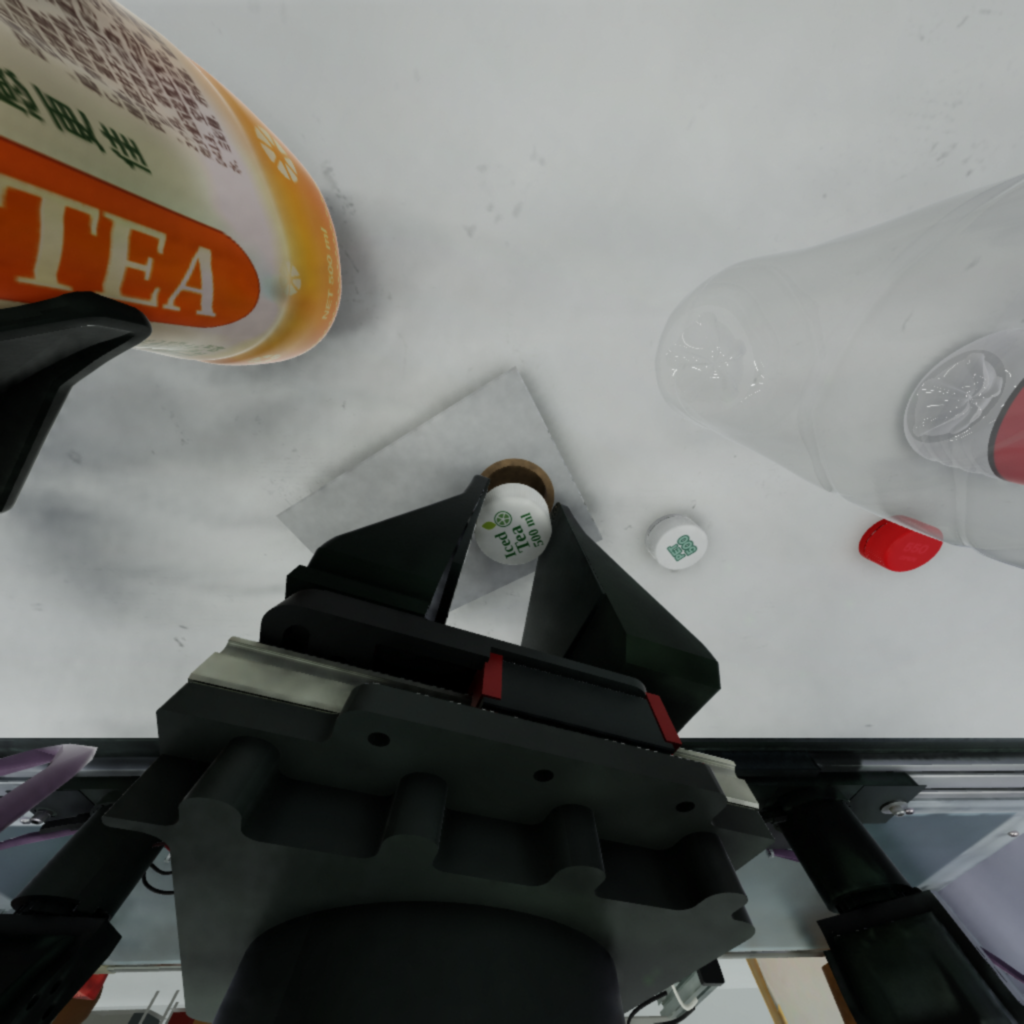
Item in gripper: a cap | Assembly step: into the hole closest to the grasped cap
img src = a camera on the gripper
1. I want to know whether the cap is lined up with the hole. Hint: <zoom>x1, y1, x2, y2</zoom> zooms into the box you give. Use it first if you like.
<zoom>430, 470, 560, 600</zoom>
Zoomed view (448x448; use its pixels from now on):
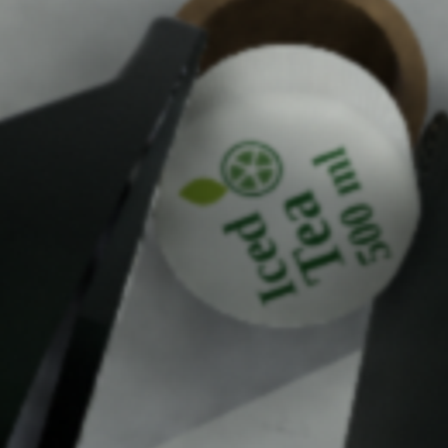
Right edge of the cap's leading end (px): (410, 156)
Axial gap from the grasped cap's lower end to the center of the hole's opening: 16 mm
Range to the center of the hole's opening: 14.5 cm
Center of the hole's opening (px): (288, 97)
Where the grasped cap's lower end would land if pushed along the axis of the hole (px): (284, 113)

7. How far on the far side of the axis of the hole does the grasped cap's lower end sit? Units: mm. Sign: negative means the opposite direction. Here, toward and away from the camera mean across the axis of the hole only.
2

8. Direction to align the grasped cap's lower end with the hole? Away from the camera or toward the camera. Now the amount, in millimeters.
Toward, 2 mm
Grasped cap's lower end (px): (286, 161)
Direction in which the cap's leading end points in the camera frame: [0.01, -0.40, 0.92]

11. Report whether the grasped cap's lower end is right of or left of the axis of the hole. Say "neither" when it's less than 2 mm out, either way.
neither

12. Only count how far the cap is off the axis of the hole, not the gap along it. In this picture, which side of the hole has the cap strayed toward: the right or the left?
It has strayed toward the left.
